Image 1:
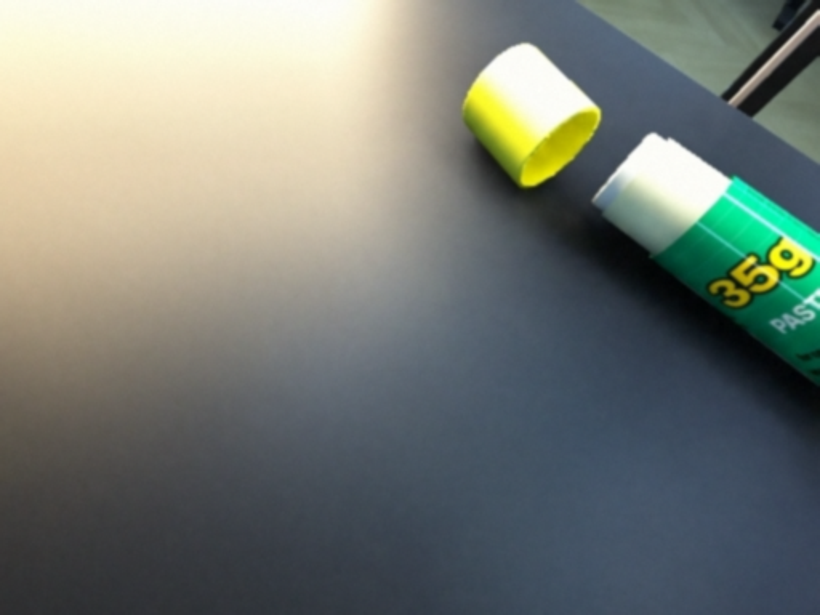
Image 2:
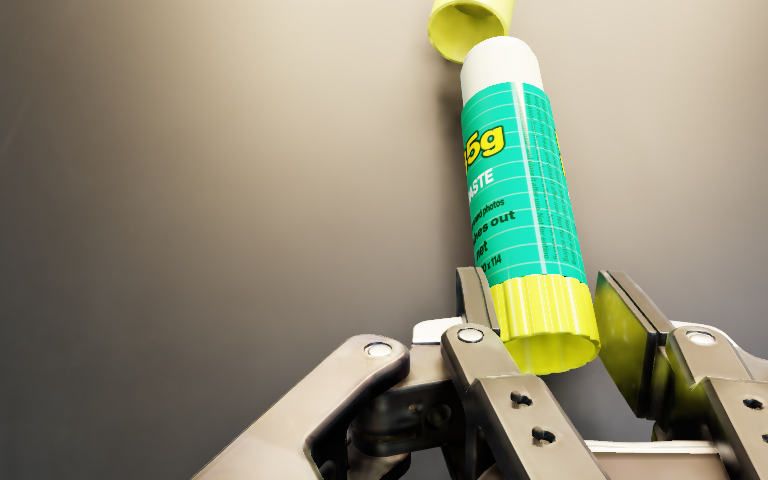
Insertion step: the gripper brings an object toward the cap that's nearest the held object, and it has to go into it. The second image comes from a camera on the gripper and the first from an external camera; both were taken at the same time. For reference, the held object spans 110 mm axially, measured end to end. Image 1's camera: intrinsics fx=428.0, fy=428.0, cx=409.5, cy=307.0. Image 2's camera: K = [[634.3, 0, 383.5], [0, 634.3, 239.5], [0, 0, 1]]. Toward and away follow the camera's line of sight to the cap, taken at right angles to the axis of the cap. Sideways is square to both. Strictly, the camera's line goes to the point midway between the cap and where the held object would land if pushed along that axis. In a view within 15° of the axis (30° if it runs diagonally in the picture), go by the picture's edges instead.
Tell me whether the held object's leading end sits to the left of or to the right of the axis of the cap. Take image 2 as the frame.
right

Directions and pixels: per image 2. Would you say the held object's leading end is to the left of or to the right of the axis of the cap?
right

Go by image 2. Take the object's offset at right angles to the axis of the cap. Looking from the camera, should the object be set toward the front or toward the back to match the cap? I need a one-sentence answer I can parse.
It should be set toward the back.

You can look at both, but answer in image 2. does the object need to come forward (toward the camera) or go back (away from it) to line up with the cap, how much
back, 2 mm

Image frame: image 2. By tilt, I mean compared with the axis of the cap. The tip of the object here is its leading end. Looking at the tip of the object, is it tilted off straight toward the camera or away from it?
Away

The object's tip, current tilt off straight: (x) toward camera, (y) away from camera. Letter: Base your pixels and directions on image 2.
y

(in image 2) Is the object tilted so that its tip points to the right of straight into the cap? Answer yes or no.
no

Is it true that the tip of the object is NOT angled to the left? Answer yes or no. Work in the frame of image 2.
no
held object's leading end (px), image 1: [620, 168]
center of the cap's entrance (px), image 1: [558, 151]
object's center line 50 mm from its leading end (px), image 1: [765, 273]
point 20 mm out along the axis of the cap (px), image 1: [602, 198]
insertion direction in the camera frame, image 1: [-0.55, -0.79, 0.28]
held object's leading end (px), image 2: [497, 63]
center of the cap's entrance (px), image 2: [466, 34]
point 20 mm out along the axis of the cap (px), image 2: [457, 72]
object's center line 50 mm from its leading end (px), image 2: [514, 174]
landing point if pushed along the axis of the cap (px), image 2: [503, 36]
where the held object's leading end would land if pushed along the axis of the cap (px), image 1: [588, 136]
